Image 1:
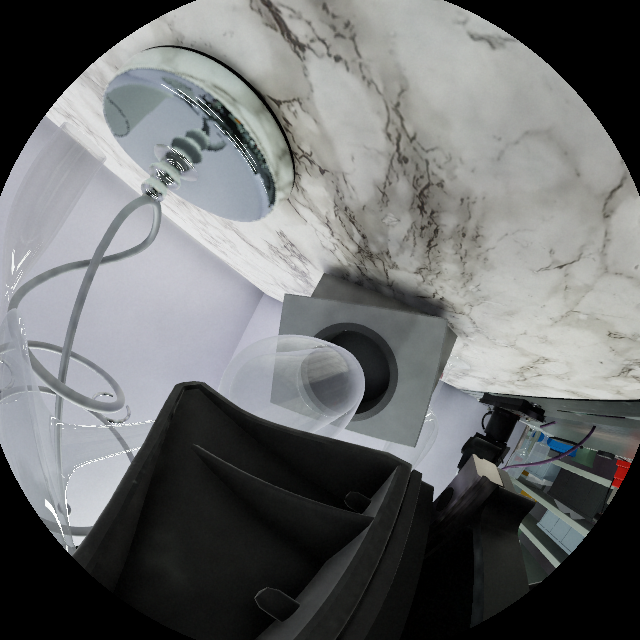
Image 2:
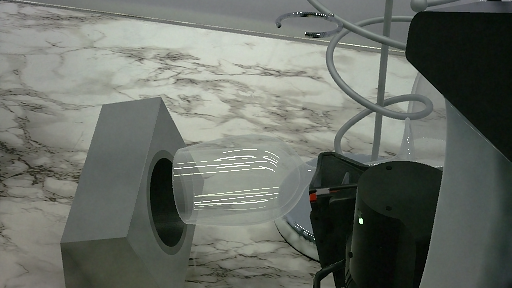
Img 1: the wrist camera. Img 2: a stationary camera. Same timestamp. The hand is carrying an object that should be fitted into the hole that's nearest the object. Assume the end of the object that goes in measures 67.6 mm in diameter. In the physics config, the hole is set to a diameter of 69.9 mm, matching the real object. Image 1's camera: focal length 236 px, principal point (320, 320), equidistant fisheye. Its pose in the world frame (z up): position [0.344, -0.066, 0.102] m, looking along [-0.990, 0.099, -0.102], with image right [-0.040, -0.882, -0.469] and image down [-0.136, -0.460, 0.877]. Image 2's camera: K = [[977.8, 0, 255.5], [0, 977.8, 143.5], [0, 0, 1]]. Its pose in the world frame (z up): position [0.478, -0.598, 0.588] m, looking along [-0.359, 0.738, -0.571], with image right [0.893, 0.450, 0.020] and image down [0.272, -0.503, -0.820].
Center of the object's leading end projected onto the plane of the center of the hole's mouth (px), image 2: (167, 187)

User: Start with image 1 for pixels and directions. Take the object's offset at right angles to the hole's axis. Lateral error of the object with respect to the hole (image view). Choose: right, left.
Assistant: Left

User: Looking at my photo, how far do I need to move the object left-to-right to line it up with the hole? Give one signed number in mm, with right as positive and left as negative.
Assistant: +10 mm
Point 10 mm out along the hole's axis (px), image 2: (180, 201)
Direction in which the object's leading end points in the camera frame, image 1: [0.44, 0.09, 0.89]
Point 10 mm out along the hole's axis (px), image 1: (342, 376)
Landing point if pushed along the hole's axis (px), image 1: (334, 378)
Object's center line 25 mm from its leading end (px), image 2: (214, 183)

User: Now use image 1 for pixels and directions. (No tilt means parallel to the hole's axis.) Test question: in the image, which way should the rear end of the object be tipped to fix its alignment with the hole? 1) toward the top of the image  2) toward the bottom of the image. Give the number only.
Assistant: 2

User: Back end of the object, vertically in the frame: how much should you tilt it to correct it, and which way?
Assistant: 5°, down

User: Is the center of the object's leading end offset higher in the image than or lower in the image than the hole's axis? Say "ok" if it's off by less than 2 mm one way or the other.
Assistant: Lower

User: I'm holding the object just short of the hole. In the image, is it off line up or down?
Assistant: down
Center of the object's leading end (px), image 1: (328, 382)

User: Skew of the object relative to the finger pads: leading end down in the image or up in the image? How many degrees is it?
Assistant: 1° down

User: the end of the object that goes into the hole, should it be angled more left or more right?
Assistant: left

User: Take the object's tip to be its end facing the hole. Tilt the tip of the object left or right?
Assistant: Left
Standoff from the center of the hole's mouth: 13 mm
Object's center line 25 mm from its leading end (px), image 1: (312, 387)
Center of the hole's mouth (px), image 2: (168, 202)
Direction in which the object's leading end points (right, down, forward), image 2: [-0.97, 0.10, 0.20]
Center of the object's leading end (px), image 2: (183, 186)
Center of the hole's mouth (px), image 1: (346, 374)
